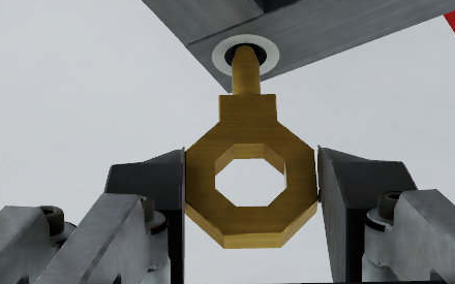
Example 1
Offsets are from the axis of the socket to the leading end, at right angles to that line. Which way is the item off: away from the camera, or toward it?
toward
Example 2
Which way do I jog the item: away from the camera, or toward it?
away
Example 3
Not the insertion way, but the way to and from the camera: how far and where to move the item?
3.3 mm farther from the camera
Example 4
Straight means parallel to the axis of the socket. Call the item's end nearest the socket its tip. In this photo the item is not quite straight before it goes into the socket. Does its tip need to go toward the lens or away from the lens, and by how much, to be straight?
Away from the lens, 3.6°
